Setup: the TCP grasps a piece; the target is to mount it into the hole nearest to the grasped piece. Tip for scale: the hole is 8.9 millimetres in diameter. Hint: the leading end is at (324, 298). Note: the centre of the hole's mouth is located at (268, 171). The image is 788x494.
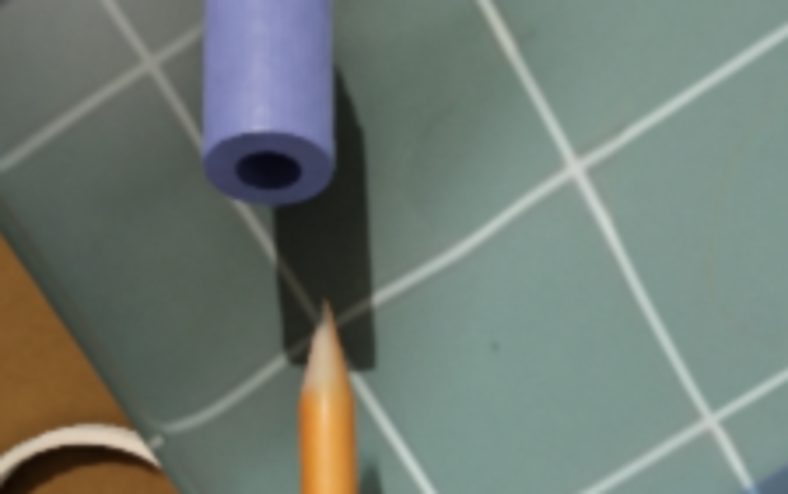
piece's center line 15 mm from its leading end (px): (327, 408)
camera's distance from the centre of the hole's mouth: 10.1 cm
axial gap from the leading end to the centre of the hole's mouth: 15.8 mm
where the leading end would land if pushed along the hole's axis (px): (323, 190)
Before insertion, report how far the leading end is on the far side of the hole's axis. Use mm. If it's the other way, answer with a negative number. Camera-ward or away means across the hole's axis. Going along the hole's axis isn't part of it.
+4.5
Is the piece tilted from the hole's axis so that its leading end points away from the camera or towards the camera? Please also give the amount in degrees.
4° towards
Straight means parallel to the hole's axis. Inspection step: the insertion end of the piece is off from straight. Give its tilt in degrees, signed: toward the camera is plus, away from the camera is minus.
4°
